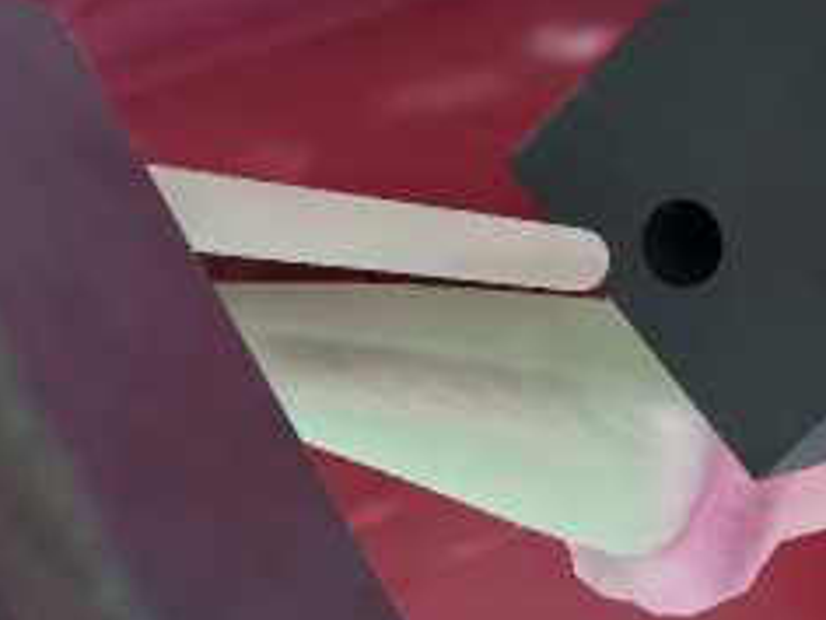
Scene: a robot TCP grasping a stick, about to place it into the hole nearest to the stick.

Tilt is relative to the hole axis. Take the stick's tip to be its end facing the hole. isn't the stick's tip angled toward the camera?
no
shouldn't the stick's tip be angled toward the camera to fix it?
yes
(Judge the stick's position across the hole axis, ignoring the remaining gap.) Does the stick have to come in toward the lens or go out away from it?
out
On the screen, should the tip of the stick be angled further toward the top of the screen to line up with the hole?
Yes
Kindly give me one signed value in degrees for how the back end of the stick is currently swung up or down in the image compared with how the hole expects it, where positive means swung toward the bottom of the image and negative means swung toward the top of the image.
-5.1°
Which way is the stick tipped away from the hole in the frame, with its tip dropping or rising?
dropping
